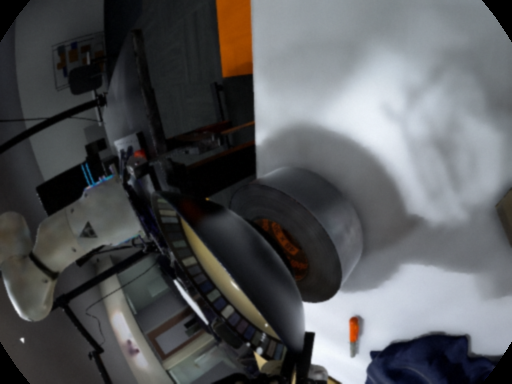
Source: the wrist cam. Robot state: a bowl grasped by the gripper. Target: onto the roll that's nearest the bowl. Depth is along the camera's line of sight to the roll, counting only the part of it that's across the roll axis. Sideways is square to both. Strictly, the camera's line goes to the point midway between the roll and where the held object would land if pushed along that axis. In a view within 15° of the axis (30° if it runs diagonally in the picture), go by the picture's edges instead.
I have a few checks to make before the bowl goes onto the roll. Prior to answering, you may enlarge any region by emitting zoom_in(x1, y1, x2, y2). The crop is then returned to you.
zoom_in(170, 130, 390, 350)
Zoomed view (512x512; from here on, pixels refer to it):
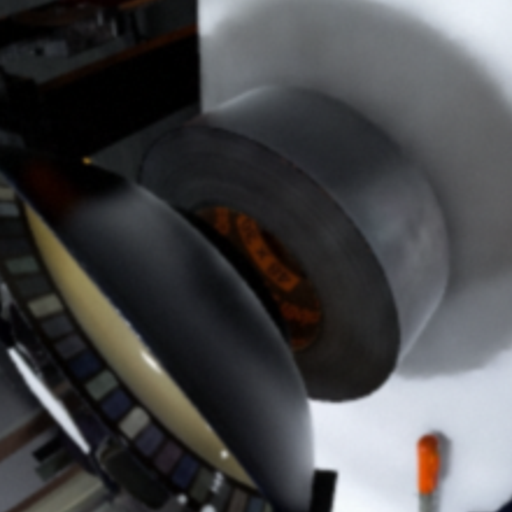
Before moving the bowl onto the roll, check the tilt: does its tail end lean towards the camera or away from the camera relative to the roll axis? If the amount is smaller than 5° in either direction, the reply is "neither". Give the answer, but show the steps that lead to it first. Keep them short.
If it were straight, the bowl would be seen about 65° from end-on
It's seen about 66° from end-on
Its tail end leans 66 - 65 = 1° away from the camera, so its leading end points towards the camera
Answer: neither
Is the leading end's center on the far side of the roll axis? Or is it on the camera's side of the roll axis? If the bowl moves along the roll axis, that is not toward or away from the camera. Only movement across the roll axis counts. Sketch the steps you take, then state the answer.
Leading end at x=205, y=295, roll at x=247, y=282
Gap along the axis ≈ 15.7 mm
Pushed straight on, it lands at x=229, y=275
Its miss has a component of 8.8 px away from the camera
Scale that way ≈ 1.12 px/mm
Offset = 8.8 / 1.12 = 7.9 mm
Answer: Far side
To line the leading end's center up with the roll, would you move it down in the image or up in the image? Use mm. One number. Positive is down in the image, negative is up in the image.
+7.8
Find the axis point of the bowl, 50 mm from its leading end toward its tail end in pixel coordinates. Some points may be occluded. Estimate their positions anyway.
x=114, y=364
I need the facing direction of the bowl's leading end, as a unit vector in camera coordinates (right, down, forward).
[0.71, -0.42, 0.56]
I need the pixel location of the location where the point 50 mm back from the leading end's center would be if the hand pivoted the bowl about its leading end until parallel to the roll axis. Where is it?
x=115, y=364
